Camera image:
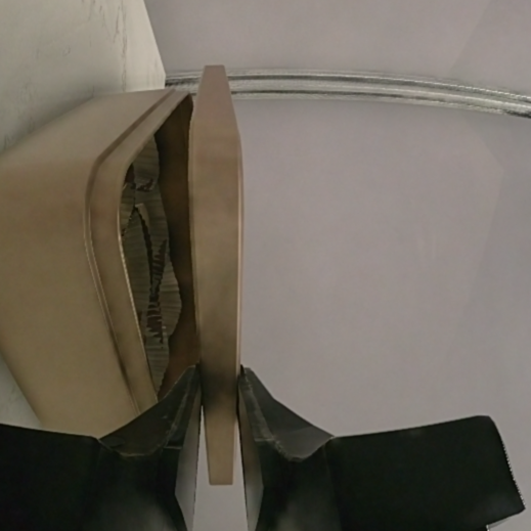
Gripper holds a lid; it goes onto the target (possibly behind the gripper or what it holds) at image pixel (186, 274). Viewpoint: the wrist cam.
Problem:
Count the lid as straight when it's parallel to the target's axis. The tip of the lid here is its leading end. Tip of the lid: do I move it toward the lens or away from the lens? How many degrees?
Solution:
Away from the lens, 4°
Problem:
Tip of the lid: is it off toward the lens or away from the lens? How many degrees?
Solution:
Toward the lens, 4°
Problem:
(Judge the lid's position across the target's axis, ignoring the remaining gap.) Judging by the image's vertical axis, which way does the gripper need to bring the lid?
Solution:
Down
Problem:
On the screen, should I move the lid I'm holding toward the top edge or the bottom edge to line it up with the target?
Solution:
bottom
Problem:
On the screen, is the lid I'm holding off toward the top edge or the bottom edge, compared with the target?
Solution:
top
